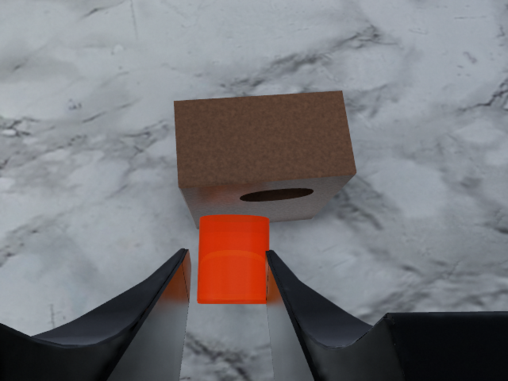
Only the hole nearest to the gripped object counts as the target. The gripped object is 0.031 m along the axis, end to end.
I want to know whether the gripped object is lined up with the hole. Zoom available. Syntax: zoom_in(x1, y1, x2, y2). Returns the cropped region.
zoom_in(90, 90, 330, 330)
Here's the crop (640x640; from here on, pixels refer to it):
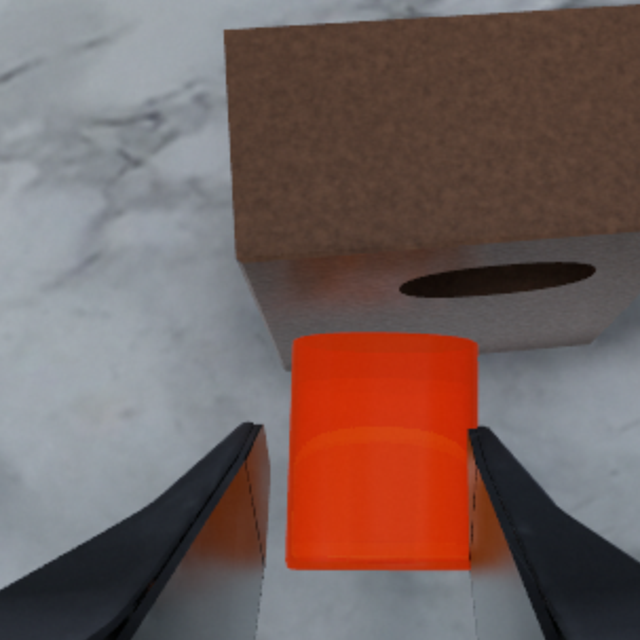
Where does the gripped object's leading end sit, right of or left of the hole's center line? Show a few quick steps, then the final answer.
Leading end at (385, 342), hole at (497, 280)
Gap along the axis ≈ 6.5 mm
Pushed straight in, it lands at (381, 298)
Its miss has a component of 117.1 px left
Scale that way ≈ 7.07 px/mm
Offset = 117.1 / 7.07 = 16.6 mm
=> left
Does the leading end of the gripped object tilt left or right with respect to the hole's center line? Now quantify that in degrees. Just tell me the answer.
6° right
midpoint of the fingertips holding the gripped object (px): (383, 418)
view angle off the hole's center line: 76°
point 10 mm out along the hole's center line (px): (506, 350)
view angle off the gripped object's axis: 78°
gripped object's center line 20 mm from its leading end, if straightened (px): (398, 486)
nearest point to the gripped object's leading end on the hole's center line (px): (503, 326)
